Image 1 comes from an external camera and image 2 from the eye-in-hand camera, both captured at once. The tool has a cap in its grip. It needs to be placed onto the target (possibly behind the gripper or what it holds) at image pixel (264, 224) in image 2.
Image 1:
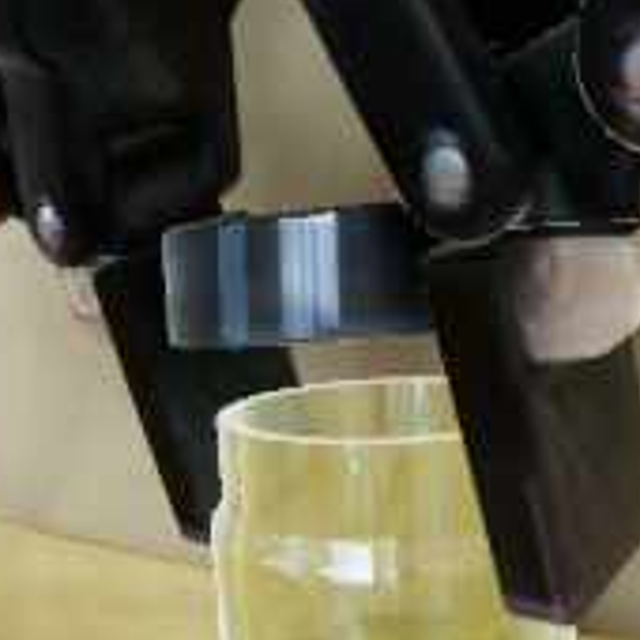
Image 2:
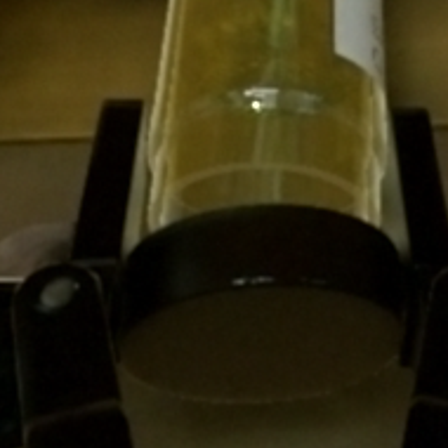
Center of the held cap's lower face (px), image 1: (372, 326)
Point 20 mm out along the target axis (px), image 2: (258, 347)
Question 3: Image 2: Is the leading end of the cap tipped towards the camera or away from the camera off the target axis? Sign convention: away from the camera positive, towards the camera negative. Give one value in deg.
-1
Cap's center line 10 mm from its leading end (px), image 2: (263, 335)
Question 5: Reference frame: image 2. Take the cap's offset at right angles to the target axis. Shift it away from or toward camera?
Away
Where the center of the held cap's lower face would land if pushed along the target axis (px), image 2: (264, 218)
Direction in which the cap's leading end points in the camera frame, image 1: [0.07, 0.99, 0.08]
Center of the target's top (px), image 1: (388, 405)
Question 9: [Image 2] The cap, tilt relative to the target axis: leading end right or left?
Left
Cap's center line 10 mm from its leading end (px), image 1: (365, 235)
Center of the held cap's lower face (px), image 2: (262, 271)
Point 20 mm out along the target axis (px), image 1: (380, 226)
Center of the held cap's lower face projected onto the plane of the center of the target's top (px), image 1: (376, 409)
